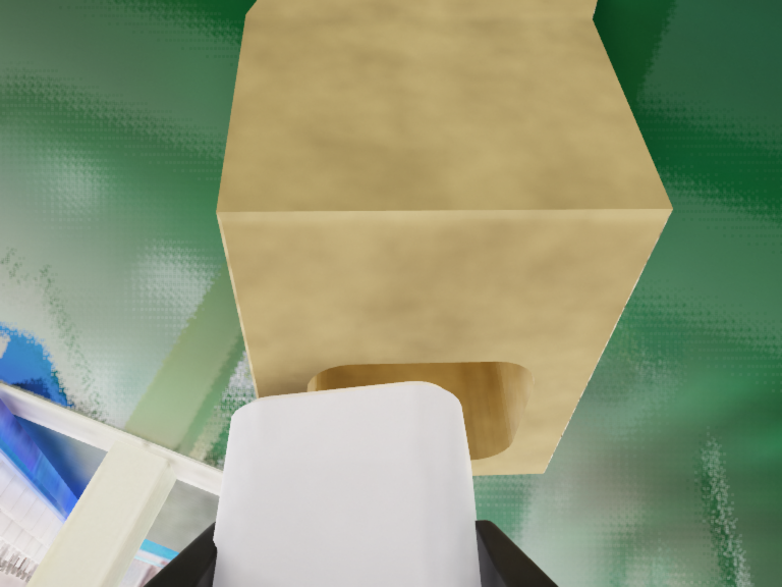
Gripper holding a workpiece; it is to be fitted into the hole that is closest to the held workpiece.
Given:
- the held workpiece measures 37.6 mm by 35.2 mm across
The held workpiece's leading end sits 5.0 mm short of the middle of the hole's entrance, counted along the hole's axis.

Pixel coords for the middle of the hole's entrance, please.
(417, 418)
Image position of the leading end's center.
(357, 437)
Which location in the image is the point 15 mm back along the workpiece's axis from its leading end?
(356, 521)
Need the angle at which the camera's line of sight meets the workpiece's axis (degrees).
61
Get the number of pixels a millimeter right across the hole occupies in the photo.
5.5
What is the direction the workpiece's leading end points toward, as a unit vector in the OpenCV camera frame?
[-0.02, -0.76, 0.65]
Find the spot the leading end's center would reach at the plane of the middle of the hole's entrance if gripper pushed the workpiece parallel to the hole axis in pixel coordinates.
(357, 412)
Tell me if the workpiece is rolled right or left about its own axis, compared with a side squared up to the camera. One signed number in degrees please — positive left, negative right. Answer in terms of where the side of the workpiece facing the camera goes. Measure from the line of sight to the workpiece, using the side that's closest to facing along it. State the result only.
12
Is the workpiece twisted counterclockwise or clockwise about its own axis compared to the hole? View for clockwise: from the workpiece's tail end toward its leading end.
counterclockwise
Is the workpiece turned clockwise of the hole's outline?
No.
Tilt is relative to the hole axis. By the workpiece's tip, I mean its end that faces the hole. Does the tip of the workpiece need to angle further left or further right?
Further left
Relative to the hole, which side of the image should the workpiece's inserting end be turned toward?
Left
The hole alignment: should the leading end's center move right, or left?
right
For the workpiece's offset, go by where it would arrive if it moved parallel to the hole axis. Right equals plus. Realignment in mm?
10.8 mm
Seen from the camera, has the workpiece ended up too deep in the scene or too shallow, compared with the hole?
Too shallow
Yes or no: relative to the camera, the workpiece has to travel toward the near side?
No
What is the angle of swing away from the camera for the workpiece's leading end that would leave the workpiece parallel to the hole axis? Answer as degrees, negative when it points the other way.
-2
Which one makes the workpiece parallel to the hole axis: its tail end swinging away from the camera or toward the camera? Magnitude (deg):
2° away
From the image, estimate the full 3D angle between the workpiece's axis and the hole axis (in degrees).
3
